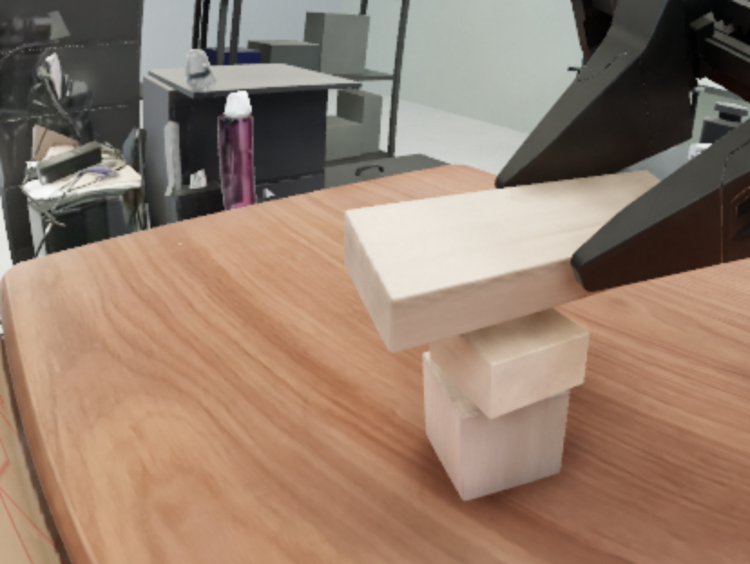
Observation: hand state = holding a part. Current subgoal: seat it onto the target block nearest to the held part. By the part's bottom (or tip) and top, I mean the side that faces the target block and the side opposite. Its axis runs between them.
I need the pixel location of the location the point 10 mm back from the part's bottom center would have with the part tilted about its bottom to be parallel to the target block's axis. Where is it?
x=543, y=227
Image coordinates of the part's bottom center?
x=538, y=265
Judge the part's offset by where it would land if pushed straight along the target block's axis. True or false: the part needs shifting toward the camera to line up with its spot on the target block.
True
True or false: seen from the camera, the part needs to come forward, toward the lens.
True
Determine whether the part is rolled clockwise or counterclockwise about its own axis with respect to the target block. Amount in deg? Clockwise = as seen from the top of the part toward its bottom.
1 degree clockwise
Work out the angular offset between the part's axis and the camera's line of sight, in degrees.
54
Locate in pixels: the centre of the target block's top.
x=507, y=318
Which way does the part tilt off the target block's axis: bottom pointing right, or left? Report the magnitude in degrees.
6 degrees left
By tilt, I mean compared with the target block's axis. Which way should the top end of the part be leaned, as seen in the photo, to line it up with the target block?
Left
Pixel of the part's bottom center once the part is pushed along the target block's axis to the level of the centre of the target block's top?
x=534, y=306
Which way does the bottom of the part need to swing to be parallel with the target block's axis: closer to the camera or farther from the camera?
closer
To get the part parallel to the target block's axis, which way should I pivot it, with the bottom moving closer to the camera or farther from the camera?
closer
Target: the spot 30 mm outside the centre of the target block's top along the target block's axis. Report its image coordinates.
x=518, y=198
